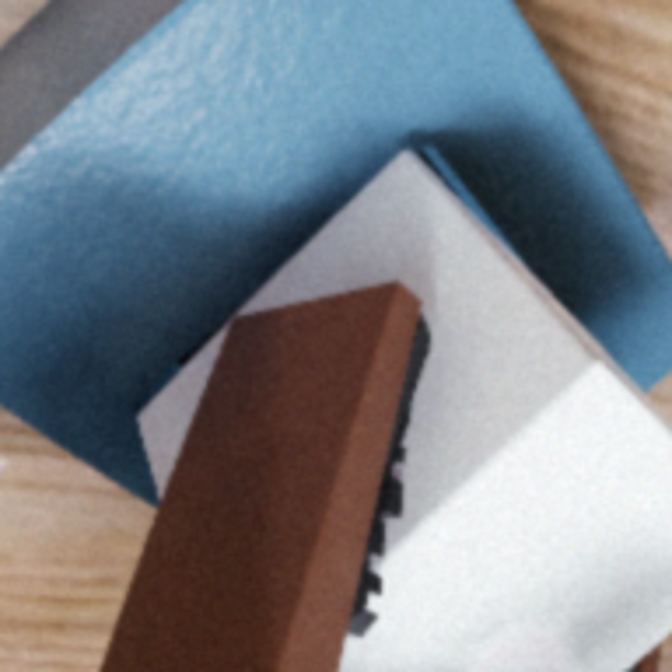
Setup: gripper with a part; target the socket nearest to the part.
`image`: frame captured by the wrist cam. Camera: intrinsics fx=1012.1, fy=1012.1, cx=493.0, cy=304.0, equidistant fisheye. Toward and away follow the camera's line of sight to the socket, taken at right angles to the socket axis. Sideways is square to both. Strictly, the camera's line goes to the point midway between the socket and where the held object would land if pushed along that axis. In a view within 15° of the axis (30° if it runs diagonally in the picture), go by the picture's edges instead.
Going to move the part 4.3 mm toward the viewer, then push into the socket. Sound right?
Not yet. That move goes the wrong way. Roll the part 5° clockwise, as seen from its back end. Shift the part 4.3 mm away from the viewer. Then push it straight in.
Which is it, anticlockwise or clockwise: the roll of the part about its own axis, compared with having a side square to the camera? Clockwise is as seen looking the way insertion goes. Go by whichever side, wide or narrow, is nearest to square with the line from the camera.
Anticlockwise
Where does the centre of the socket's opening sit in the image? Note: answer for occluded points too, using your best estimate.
(381, 378)
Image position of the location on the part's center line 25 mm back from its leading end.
(444, 479)
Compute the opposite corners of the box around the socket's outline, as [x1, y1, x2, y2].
[127, 142, 593, 558]
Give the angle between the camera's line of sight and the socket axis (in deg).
43°
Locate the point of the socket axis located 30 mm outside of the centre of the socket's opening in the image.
(461, 506)
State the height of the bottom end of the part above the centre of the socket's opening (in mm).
3.3 mm
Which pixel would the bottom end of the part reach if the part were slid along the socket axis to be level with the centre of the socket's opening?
(371, 360)
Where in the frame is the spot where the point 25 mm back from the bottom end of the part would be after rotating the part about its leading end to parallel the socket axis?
(446, 479)
